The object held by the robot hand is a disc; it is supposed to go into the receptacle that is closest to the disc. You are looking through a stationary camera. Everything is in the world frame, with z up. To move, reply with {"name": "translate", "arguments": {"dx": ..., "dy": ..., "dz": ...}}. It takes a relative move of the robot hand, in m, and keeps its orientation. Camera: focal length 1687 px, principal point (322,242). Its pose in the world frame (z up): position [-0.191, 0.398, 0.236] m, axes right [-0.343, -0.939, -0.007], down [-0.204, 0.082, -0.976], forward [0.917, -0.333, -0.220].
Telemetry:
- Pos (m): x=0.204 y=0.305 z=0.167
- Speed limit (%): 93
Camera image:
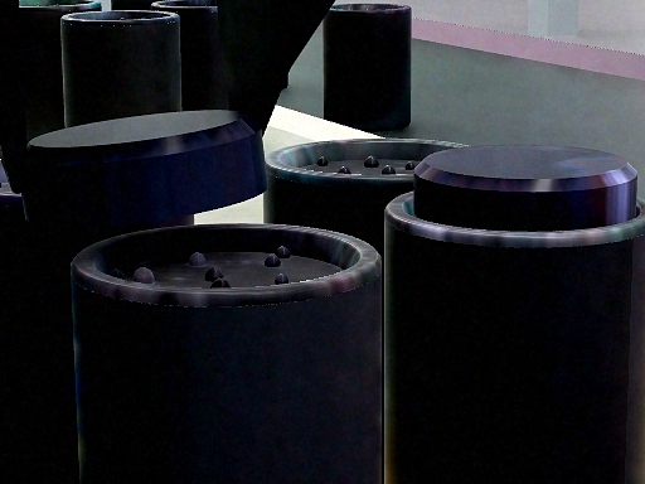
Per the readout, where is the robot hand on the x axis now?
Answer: 0.204
